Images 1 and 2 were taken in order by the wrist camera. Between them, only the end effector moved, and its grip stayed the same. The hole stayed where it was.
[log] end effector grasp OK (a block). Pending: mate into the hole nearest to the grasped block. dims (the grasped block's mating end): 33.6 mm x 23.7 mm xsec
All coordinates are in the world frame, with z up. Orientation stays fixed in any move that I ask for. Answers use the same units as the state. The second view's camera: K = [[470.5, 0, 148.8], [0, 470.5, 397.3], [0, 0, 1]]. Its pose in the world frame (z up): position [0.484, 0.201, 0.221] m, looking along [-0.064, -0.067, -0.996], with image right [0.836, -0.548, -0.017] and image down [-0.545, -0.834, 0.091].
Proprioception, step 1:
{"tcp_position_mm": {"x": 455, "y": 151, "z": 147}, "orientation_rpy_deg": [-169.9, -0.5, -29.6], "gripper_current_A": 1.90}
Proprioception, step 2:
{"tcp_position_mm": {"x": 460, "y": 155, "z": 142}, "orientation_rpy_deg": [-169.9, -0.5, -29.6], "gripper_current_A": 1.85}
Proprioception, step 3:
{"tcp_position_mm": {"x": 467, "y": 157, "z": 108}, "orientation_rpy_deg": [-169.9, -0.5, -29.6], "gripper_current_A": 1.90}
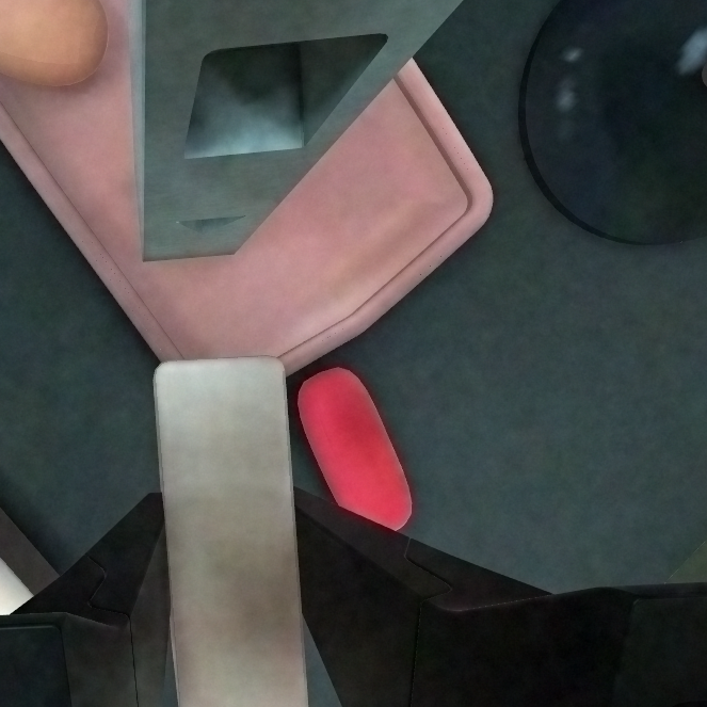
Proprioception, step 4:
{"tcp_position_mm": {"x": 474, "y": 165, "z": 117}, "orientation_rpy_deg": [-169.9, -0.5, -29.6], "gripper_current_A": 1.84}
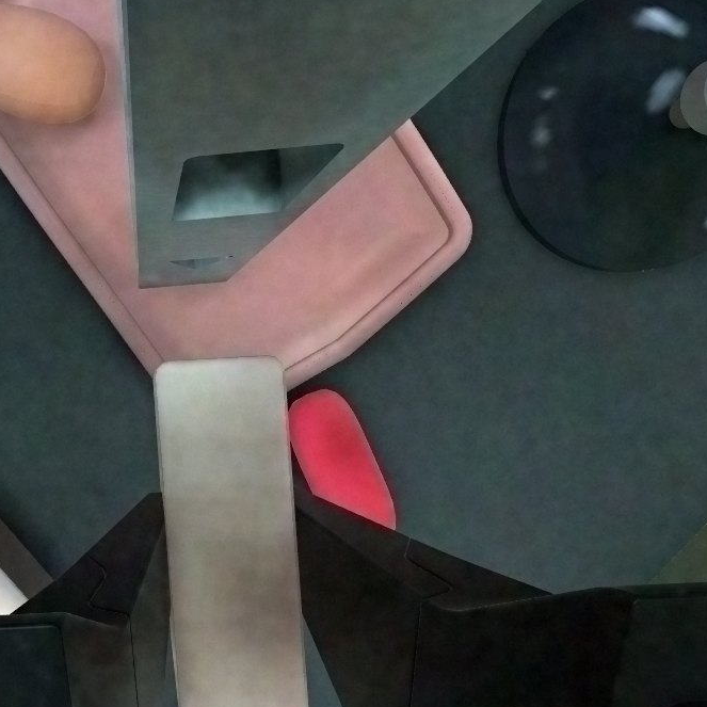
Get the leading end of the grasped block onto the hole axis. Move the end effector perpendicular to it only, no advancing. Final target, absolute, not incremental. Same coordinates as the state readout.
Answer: {"x": 481, "y": 161, "z": 126}
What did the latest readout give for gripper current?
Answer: 1.84 A
